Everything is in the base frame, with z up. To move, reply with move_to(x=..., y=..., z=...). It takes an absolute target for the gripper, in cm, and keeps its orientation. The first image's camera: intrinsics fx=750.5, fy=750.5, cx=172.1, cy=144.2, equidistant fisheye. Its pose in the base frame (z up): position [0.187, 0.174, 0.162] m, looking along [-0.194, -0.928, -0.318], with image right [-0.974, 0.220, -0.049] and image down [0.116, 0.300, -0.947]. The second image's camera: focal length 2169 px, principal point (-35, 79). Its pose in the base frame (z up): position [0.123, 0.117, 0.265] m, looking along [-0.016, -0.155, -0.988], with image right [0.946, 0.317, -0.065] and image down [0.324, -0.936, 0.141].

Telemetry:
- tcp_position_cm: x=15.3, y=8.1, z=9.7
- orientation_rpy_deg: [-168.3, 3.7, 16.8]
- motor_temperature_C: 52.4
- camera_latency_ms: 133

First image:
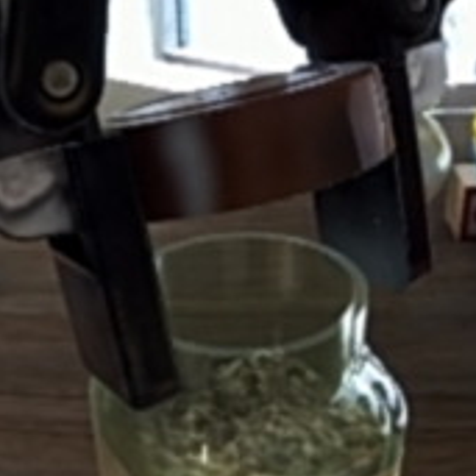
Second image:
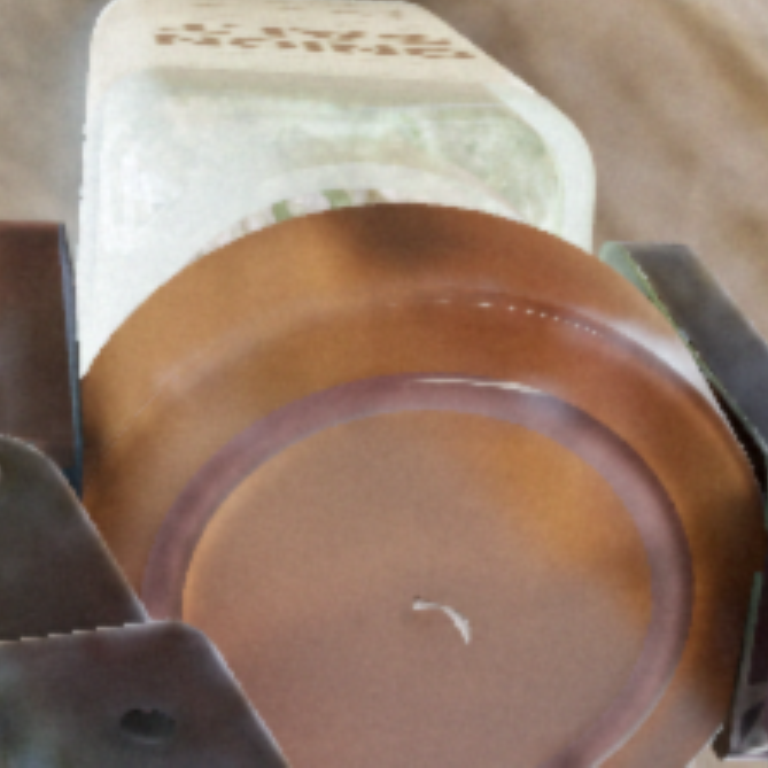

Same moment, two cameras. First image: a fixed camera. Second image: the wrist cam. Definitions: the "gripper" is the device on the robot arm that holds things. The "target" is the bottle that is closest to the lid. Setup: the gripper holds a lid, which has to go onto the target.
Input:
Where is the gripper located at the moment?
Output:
x=15.3, y=8.1, z=9.7
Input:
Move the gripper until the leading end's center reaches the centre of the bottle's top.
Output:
move_to(x=15.3, y=8.2, z=7.9)
